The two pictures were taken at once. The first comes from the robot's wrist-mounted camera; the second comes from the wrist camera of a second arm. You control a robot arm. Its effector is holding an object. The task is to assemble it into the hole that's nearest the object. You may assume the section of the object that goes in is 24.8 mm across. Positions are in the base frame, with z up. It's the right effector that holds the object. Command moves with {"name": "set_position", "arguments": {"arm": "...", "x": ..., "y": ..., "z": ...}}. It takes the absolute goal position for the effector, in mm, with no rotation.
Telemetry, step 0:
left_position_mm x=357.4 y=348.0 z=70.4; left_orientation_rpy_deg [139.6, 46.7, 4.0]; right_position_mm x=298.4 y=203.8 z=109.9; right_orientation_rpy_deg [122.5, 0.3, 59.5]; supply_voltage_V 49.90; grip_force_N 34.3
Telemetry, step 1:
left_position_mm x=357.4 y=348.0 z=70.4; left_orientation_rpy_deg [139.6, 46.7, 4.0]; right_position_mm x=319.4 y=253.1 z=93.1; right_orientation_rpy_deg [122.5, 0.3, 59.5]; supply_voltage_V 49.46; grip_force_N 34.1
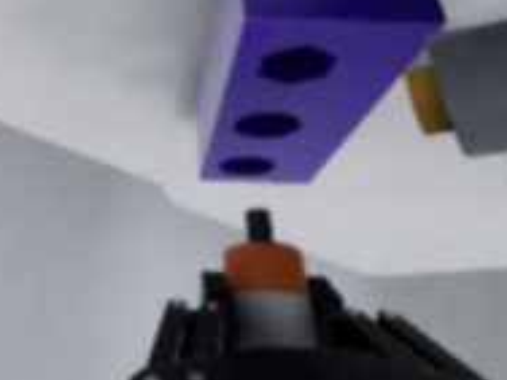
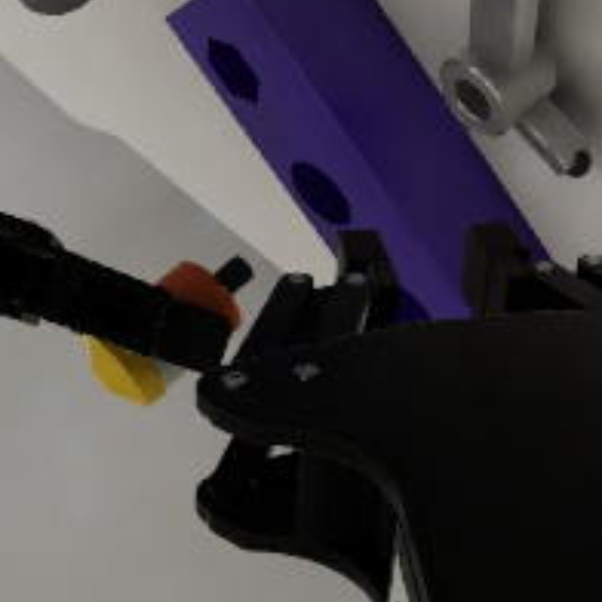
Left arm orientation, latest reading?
[139.6, 46.7, 4.0]
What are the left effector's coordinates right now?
x=357.4 y=348.0 z=70.4
